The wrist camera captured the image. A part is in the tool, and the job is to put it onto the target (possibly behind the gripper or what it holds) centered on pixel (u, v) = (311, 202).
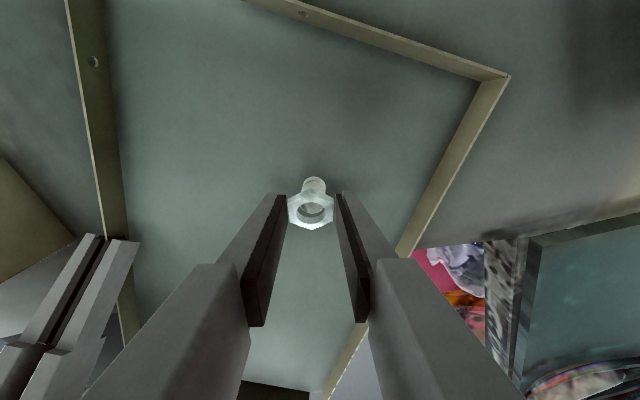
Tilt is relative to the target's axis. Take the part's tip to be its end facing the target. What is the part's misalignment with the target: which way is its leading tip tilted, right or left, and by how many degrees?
Left, 6 degrees
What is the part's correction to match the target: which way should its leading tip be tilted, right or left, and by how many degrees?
Right, 6 degrees
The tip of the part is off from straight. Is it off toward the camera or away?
toward
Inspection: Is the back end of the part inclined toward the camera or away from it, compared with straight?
The back end is inclined 15° away from the camera.
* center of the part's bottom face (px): (310, 207)
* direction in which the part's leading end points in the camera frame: [-0.04, -0.64, 0.77]
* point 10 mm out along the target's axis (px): (309, 214)
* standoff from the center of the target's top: 3.2 mm
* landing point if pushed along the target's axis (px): (311, 203)
